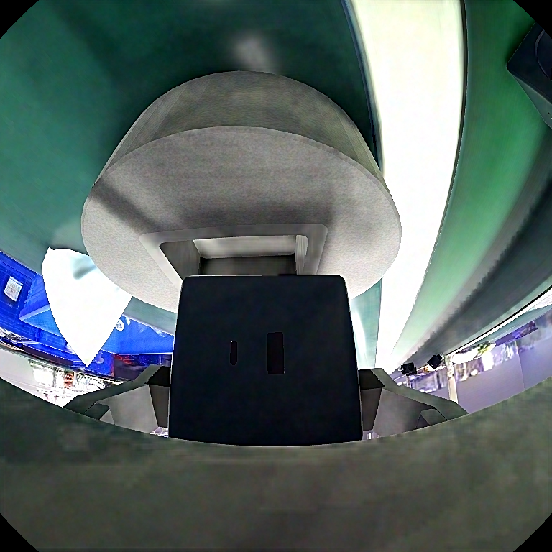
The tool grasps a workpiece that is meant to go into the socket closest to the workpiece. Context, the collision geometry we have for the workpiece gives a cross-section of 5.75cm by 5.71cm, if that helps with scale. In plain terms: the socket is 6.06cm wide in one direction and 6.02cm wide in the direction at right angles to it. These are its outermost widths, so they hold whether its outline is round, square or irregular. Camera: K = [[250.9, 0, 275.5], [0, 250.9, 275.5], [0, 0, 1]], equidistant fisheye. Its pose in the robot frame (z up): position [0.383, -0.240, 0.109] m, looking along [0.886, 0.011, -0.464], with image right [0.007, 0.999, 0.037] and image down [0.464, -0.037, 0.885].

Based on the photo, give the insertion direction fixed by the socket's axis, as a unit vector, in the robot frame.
[0.00, 0.00, -1.00]
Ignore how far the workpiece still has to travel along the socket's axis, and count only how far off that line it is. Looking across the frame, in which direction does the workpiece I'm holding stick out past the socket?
To the right.
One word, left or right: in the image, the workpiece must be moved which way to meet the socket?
left
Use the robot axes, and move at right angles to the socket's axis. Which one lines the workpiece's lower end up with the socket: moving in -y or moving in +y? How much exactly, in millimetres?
-y, 12 mm
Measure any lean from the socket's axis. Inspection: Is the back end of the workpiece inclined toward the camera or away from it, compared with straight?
The back end is inclined 1.6° toward the camera.
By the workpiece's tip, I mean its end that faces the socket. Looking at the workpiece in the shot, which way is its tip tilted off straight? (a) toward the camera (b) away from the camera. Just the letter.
b
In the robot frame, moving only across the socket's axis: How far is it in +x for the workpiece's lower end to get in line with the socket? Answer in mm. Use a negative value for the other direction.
+4
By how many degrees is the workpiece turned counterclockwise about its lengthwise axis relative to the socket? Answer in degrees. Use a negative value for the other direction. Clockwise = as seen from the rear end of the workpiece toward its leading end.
-2.0
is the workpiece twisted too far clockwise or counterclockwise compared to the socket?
clockwise
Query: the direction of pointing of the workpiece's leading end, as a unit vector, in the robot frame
[0.03, 0.02, -1.00]
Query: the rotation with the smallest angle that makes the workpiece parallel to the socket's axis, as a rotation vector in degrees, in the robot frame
[-1, 2, 0]
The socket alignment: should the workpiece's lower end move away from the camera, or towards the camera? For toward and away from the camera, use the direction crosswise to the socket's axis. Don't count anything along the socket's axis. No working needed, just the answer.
away
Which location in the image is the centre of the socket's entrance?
(239,275)
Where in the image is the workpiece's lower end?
(264,303)
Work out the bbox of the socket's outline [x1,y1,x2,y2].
[156, 234, 309, 300]
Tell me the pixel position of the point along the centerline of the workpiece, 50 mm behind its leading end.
(265,422)
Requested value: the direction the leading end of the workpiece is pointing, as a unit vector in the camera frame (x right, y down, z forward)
[-0.02, -0.87, 0.49]
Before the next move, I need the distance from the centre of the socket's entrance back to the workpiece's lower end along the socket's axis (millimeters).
16 mm
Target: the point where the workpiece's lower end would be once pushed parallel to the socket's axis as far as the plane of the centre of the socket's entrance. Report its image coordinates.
(263,270)
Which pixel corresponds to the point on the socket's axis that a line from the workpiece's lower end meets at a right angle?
(238,307)
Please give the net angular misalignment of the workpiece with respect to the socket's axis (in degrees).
1.9°
